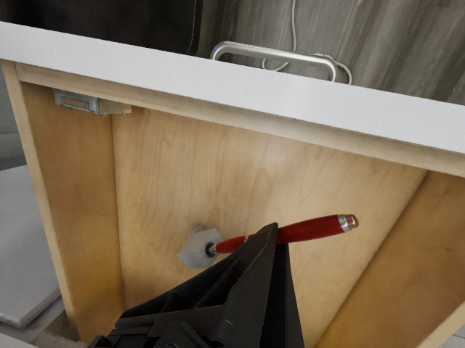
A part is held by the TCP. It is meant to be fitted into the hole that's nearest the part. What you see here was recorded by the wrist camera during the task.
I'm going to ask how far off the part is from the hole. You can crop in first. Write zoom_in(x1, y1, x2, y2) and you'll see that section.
zoom_in(180, 190, 280, 290)
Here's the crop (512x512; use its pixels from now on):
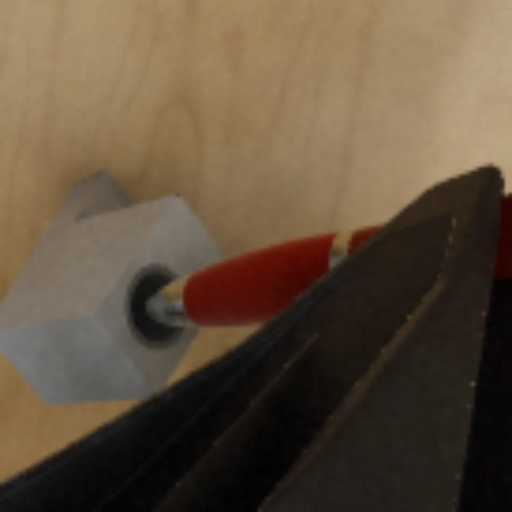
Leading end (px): [152, 308]
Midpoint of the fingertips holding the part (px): [492, 216]
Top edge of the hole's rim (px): [154, 271]
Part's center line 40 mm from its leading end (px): [297, 279]
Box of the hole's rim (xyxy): [131, 271, 182, 342]
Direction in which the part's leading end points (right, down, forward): [-0.71, 0.38, 0.59]
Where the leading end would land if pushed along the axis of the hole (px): [140, 310]
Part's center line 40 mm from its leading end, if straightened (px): [297, 286]
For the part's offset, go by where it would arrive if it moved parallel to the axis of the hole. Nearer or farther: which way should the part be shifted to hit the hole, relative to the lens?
Farther
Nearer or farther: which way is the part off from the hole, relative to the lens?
Nearer
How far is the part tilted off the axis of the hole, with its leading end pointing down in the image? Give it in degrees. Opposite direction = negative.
2
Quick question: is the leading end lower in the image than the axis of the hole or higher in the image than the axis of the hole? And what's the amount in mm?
Lower, 0.3 mm
